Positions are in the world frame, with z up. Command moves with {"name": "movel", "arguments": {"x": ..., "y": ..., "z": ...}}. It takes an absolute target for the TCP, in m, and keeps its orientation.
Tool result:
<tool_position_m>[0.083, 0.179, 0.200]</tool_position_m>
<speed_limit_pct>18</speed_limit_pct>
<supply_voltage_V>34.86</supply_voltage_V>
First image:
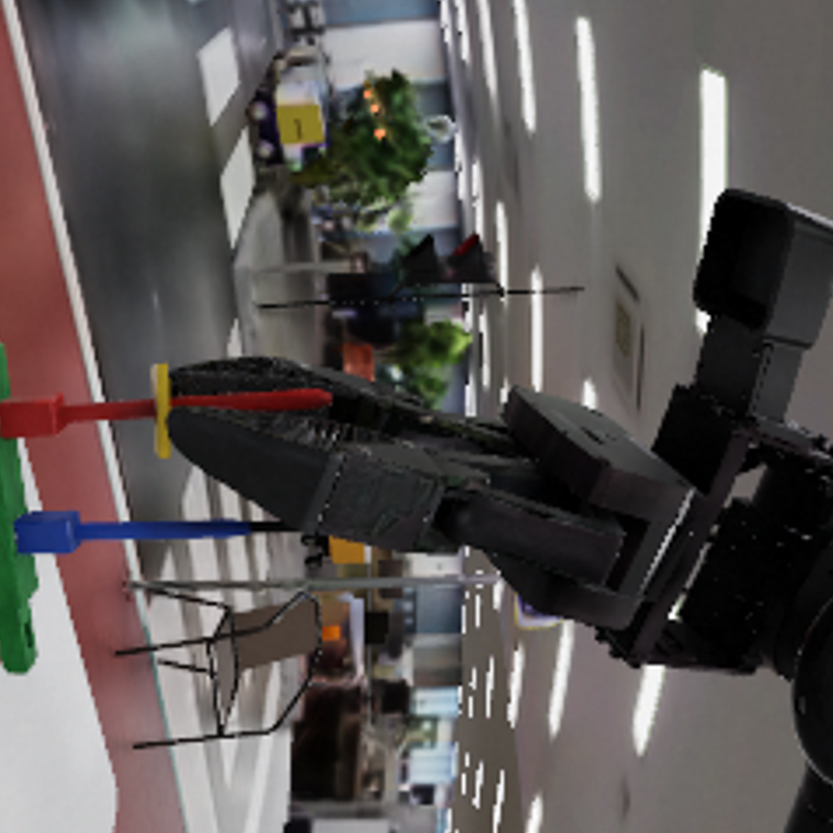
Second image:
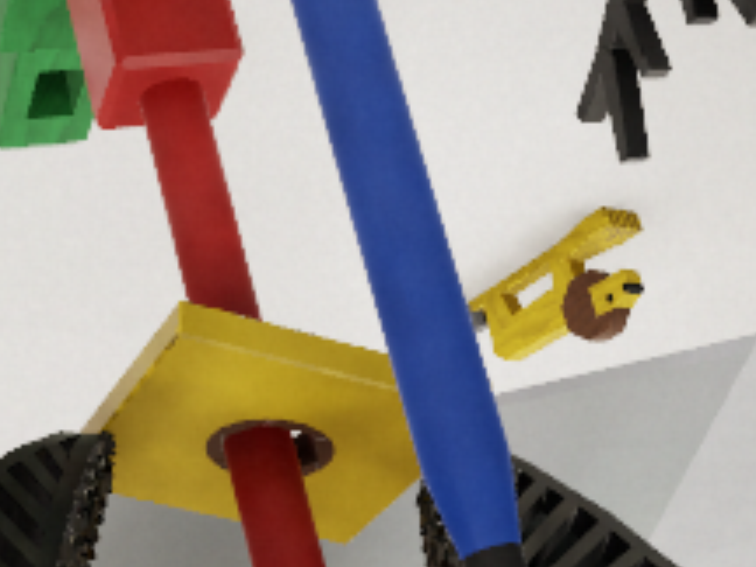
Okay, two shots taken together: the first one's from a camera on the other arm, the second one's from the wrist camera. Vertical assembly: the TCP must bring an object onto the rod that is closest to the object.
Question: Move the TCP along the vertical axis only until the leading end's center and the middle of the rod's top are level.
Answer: {"name": "movel", "arguments": {"x": 0.083, "y": 0.179, "z": 0.168}}
